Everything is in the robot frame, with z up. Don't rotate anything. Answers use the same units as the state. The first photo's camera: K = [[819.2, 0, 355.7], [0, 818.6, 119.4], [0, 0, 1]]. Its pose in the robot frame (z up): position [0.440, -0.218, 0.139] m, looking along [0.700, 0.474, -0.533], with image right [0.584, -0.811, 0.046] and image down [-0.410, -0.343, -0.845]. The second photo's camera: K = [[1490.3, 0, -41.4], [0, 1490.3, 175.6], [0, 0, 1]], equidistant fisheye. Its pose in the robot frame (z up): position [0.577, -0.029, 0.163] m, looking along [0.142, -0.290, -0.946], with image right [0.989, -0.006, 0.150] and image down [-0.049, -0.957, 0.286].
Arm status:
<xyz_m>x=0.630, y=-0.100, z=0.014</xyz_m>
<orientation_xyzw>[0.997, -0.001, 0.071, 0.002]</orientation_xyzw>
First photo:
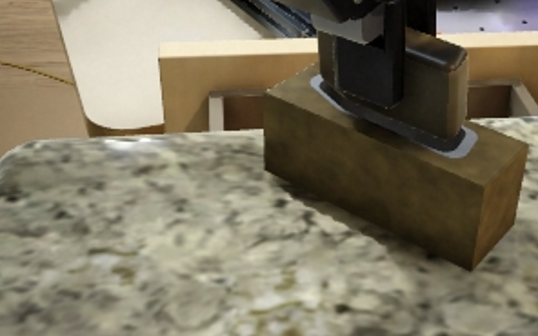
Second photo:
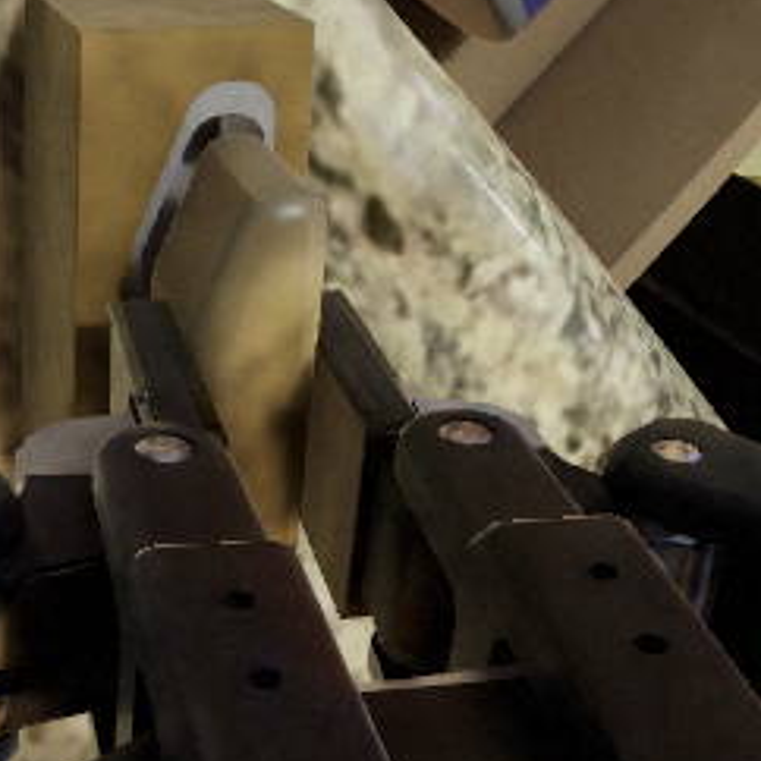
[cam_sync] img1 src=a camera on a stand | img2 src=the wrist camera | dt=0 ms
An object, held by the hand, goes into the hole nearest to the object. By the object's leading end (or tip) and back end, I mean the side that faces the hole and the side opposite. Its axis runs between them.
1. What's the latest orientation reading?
[0.997, -0.001, 0.071, 0.002]
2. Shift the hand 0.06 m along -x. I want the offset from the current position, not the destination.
x=-0.060, y=0.000, z=0.000
